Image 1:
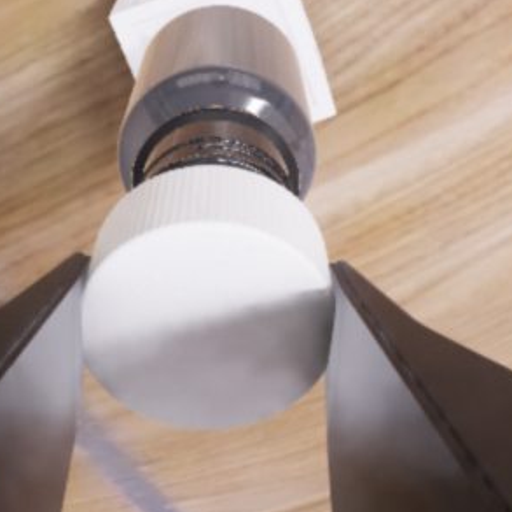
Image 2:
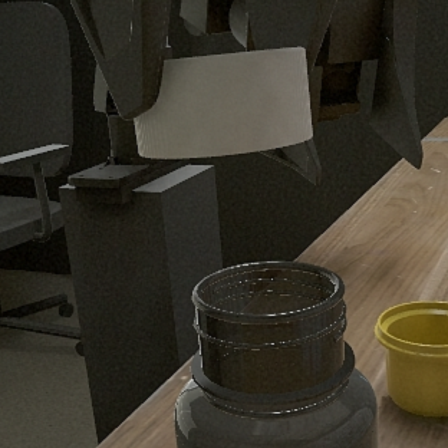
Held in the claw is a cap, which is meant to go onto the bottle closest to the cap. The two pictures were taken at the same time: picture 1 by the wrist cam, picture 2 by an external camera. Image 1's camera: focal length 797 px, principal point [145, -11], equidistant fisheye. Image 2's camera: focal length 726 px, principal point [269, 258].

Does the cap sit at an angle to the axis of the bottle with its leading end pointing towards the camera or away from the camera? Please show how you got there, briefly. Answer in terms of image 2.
If it were straight, the cap would be seen about 80° from end-on
It's seen about 84° from end-on
Its rear end leans 84 - 80 = 4° away from the camera, so its leading end points towards the camera
Final answer: towards
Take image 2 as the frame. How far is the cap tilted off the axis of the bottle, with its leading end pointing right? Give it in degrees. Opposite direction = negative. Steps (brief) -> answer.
Leading end at [226, 144]
10 mm back along its center line: [220, 97]
If it were straight, that would be at [222, 97]
The difference has a component of 1.8 px left
At about 4.75 px/mm, that's 1.8 / 4.75 = 0.4 mm
Its rear end leans asin(0.4 / 10) = 2° that way, so its leading end points right
Final answer: 2
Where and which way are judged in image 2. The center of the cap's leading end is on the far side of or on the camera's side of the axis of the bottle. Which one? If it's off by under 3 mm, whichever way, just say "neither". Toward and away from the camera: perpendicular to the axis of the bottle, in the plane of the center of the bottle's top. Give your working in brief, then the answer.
Image 2: leading end at [226, 144], bottle at [268, 285]
Image 1: leading end at [209, 269], bottle at [213, 230]
Let g be the gap along the axis, d the offset away from image 2's camera, and s the offset to the right in image 2
s ≈ -6.9 mm
In image 2 it looks 30.8 mm out along the axis: 0.93 g + 0.36 d + 0.01 s = 30.8
In image 1 it looks 6.4 mm out along the axis: 0.55 g - 0.68 d + 0.48 s = 6.4
Solving: g = 29.5 mm, d = 9.6 mm
Final answer: far side
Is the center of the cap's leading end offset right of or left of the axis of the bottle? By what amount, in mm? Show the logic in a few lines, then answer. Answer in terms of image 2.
Leading end at [226, 144], bottle at [268, 285]
Gap along the axis ≈ 29.4 mm
Pushed straight on, it lands at [235, 272]
Its miss has a component of 31.2 px left
Scale that way ≈ 4.5 px/mm
Offset = 31.2 / 4.5 = 6.9 mm
Final answer: left, 6.9 mm
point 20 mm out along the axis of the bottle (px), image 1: [209, 291]
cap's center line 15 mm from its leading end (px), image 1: [207, 323]
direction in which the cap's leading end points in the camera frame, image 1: [0.10, -0.20, 0.97]
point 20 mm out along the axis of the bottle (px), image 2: [262, 195]
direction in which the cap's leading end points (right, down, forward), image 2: [0.10, 0.96, 0.27]
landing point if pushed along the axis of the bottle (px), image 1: [214, 179]
